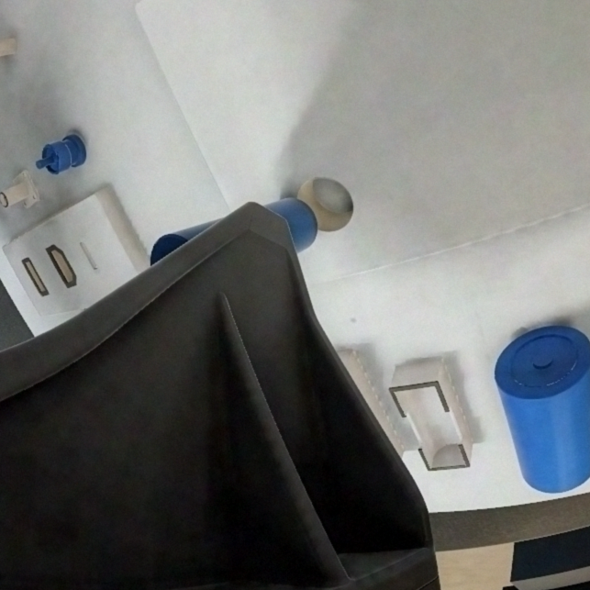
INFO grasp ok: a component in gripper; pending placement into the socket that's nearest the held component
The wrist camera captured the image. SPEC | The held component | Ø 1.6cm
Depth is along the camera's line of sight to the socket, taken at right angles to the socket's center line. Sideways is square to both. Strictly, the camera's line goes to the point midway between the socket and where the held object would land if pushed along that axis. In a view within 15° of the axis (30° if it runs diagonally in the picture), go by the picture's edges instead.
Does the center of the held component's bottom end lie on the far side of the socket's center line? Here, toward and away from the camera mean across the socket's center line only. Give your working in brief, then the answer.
Leading end at [293, 224], socket at [324, 205]
Gap along the axis ≈ 3.6 mm
Pushed straight in, it lands at [298, 219]
Its miss has a component of 28.0 px to the far side
Scale that way ≈ 2.94 px/mm
Offset = 28.0 / 2.94 = 9.5 mm
Final answer: yes
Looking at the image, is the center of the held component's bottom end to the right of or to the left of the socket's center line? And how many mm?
3.3 mm left
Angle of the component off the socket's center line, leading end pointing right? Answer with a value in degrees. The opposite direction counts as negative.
+13
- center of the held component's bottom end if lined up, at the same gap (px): [320, 210]
